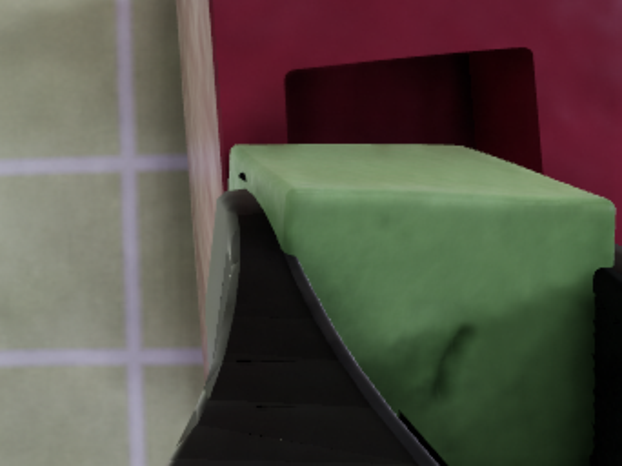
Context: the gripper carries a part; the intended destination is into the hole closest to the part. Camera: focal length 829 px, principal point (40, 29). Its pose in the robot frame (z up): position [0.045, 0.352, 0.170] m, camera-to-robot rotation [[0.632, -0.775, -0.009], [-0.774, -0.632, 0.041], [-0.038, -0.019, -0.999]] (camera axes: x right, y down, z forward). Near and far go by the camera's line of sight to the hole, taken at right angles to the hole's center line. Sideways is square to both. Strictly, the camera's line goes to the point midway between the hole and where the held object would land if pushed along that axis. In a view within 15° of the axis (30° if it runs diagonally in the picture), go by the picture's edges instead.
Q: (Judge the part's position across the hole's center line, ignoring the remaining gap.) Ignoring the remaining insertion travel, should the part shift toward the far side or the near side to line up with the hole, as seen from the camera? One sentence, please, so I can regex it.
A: It should shift toward the far side.

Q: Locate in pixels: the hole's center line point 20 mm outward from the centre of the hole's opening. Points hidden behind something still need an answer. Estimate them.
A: (478, 203)

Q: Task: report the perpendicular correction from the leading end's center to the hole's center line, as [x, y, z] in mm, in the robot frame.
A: [16.5, -2.5, 0.0]

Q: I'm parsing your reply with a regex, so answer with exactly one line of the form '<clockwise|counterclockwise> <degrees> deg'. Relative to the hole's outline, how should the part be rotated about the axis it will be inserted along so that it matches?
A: counterclockwise 6 deg

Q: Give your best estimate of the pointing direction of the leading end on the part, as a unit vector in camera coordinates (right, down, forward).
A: [0.04, 0.02, 1.00]

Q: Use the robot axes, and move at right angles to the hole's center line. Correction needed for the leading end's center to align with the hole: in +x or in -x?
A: +x

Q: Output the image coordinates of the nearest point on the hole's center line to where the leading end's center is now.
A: (428, 183)

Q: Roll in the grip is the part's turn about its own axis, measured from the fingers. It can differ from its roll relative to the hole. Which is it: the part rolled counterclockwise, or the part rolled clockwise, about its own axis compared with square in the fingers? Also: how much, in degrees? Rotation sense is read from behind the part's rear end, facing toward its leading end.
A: 1° clockwise

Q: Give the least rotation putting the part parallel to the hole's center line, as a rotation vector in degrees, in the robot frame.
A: [0, 0, 0]

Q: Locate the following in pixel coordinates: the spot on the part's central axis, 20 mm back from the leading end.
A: (397, 301)

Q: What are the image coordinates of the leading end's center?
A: (344, 259)

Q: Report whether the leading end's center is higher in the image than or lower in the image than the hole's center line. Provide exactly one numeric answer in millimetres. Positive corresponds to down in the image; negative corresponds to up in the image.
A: +16

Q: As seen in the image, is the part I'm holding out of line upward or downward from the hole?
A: downward

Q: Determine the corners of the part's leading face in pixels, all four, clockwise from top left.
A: (227, 137), (468, 146), (462, 383), (221, 371)

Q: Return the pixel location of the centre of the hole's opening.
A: (415, 178)

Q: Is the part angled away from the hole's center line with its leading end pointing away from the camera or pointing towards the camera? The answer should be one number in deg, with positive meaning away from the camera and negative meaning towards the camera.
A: 0

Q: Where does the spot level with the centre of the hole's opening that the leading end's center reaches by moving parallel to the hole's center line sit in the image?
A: (334, 251)
